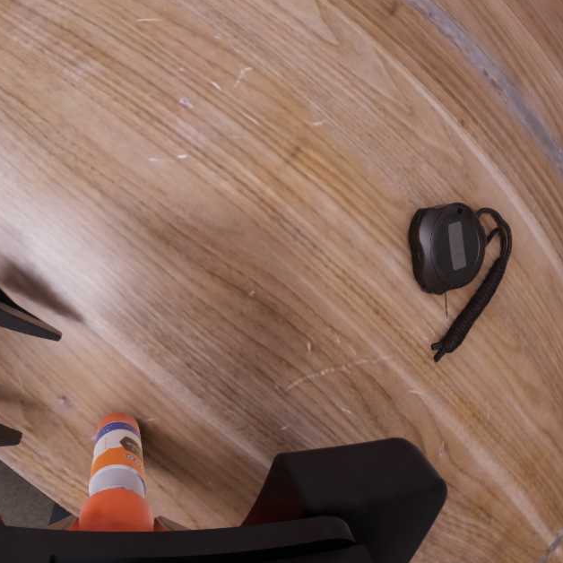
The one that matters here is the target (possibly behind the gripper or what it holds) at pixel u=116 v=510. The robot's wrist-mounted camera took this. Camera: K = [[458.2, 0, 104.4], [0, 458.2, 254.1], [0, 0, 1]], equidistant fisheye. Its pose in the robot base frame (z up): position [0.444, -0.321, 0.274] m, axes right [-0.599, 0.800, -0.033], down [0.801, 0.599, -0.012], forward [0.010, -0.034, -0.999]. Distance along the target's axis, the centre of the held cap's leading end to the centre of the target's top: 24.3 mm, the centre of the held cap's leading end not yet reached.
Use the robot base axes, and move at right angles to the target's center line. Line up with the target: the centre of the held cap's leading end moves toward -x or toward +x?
+x

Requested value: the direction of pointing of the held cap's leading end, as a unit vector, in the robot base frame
[0.03, 0.00, -1.00]

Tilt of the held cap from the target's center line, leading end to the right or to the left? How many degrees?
left, 1°

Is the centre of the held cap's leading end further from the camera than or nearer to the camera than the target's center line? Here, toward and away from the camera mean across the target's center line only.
nearer

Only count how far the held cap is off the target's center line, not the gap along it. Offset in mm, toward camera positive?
11.0 mm

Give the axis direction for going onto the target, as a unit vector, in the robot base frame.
[0.00, 0.00, -1.00]

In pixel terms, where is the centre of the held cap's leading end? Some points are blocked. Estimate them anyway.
[115, 518]

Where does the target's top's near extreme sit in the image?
[117, 486]

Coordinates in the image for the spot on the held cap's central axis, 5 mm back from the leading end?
[115, 525]

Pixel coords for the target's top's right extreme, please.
[145, 510]

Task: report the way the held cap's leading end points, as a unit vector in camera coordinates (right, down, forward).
[0.02, 0.03, 1.00]

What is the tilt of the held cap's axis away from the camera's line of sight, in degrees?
31°

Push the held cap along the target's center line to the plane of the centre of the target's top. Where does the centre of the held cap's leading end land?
[116, 488]
